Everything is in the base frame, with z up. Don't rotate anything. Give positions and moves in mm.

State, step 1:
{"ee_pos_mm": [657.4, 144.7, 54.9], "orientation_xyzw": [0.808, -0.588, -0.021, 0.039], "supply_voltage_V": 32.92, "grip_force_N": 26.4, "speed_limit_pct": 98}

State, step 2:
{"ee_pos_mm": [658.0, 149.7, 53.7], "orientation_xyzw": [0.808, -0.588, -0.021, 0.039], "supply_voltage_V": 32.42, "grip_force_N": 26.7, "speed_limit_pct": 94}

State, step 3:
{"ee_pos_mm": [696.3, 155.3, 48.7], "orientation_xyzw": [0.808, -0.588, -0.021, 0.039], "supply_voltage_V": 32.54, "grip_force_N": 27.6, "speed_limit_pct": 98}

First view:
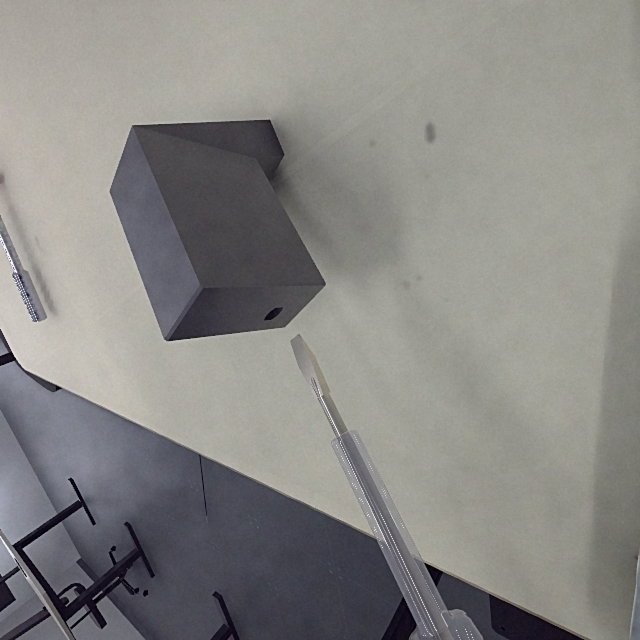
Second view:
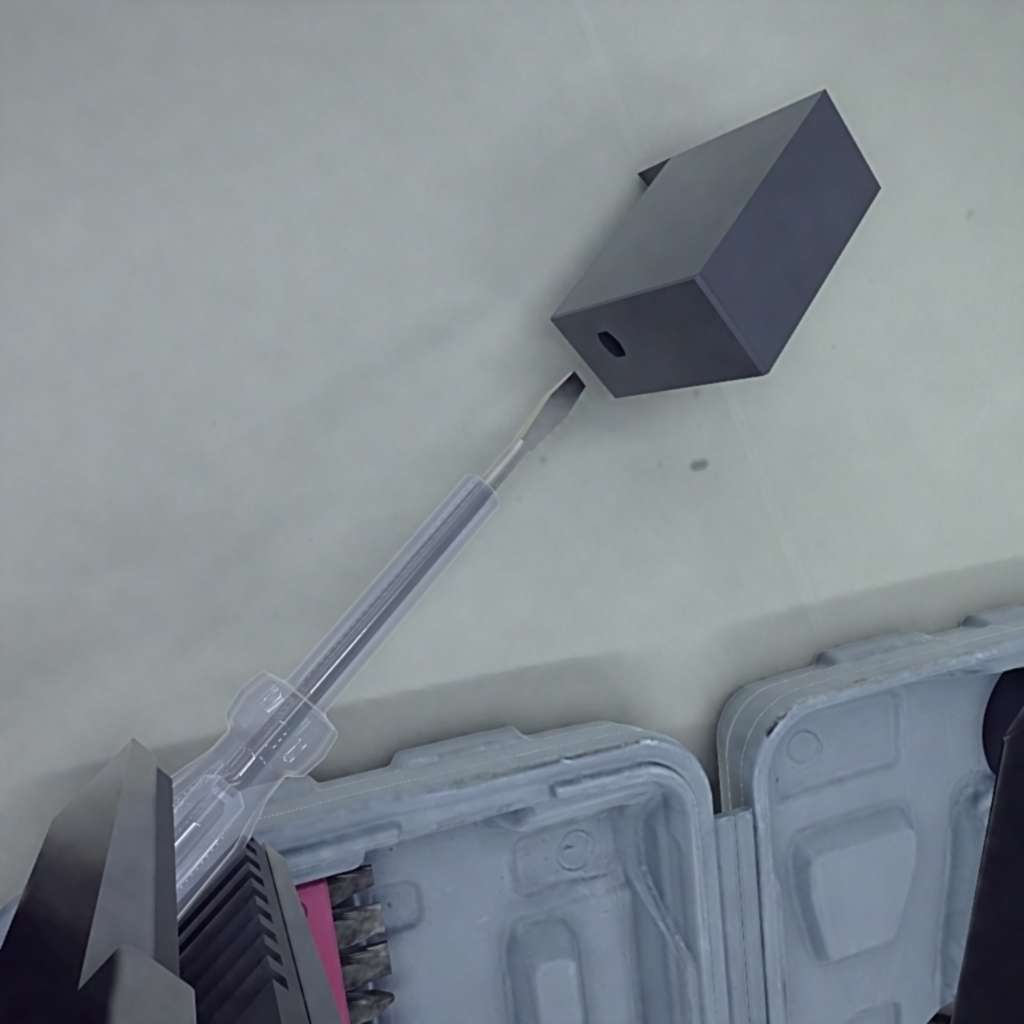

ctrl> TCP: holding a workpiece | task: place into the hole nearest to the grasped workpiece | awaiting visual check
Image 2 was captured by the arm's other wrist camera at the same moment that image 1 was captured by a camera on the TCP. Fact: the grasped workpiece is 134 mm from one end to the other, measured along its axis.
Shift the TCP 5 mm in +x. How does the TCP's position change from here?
[5.0, 0.0, 0.0]
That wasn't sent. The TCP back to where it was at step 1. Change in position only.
[-38.9, -10.6, 6.2]
